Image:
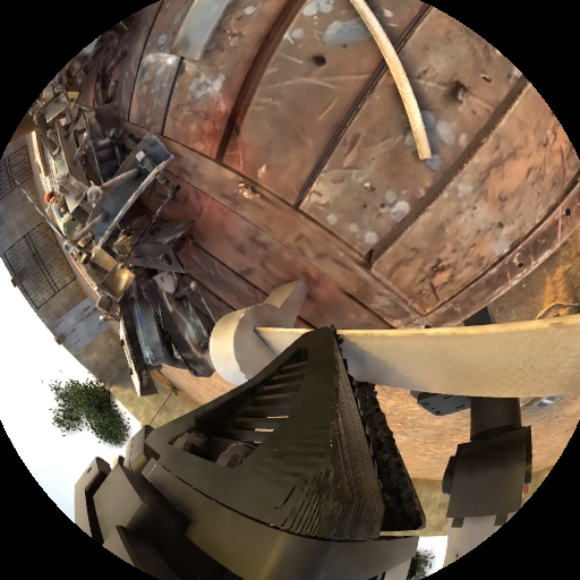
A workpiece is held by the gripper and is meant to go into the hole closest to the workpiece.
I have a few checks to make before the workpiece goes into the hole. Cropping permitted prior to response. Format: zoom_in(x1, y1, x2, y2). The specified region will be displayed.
zoom_in(170, 160, 450, 440)
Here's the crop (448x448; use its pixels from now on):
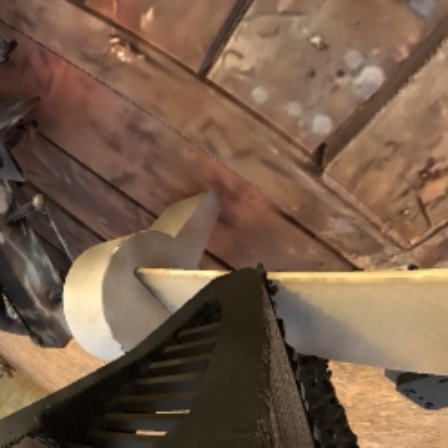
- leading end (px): (162, 298)
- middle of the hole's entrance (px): (161, 297)
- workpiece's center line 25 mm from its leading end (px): (194, 304)
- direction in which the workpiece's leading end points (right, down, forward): [-0.57, 0.12, 0.81]
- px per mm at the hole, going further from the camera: 1.6
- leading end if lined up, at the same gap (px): (162, 297)
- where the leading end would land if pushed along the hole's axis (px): (160, 298)
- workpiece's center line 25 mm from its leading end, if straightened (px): (204, 294)
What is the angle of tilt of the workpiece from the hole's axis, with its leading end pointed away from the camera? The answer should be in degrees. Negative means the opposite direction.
13
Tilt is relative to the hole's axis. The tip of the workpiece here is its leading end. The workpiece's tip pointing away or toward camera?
away
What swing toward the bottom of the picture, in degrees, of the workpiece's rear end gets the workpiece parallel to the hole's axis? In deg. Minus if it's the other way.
-8
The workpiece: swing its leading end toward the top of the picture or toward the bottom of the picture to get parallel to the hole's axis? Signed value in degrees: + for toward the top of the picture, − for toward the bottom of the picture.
-8
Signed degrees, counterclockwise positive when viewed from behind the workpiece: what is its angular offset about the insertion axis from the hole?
-5
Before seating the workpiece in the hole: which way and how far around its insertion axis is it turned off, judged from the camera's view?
clockwise 5°
